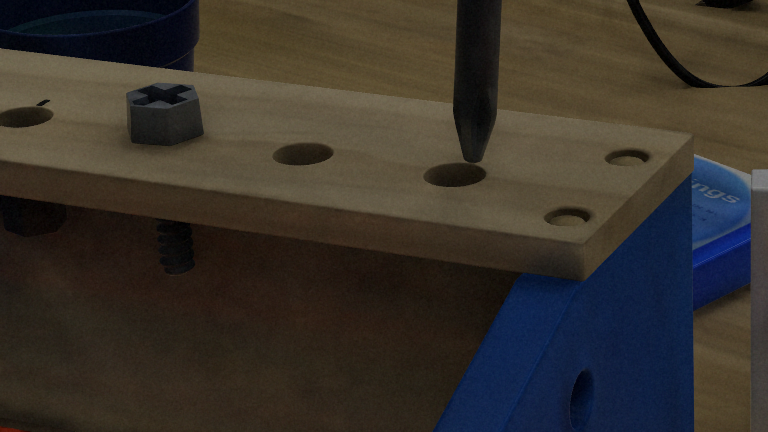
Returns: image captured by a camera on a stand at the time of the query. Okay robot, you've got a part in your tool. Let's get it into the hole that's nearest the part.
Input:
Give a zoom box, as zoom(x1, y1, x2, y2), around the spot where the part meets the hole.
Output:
zoom(400, 80, 580, 260)
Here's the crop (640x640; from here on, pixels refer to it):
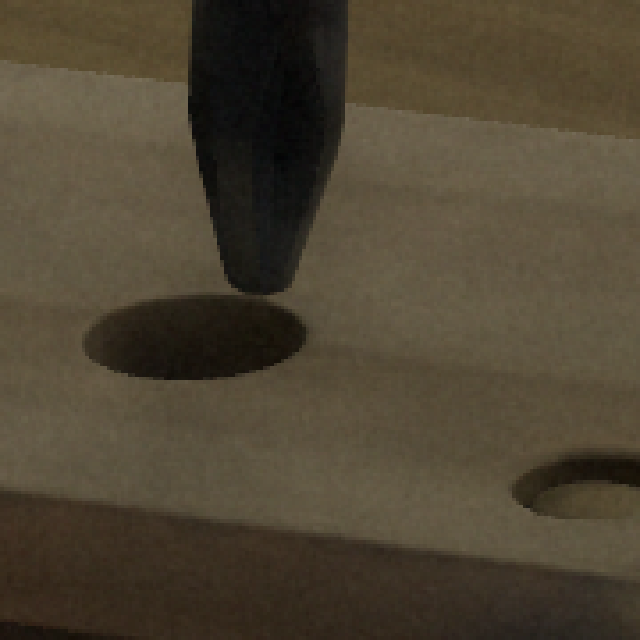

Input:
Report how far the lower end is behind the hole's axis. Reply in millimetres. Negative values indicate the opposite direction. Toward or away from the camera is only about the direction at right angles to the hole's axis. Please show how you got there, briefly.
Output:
Lower end at (259, 288), hole at (194, 335)
Gap along the axis ≈ 2.4 mm
Pushed straight in, it lands at (260, 321)
Its miss has a component of 11.3 px away from the viewer
Scale that way ≈ 5.72 px/mm
Offset = 11.3 / 5.72 = 2.0 mm
=> 2.0

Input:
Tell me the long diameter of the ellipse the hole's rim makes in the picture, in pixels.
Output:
221 px

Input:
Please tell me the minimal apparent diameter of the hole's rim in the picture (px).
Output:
84 px

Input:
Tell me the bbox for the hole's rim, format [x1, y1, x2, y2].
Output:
[84, 293, 304, 378]

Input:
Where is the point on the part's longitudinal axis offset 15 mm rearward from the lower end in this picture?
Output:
(267, 73)

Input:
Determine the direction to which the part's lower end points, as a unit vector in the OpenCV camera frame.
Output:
[-0.03, 0.93, 0.36]

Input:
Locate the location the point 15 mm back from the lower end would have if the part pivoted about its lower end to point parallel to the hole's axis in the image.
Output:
(250, 76)

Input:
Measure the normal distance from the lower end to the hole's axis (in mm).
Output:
4.9 mm

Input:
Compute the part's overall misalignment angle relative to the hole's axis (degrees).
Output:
5 deg
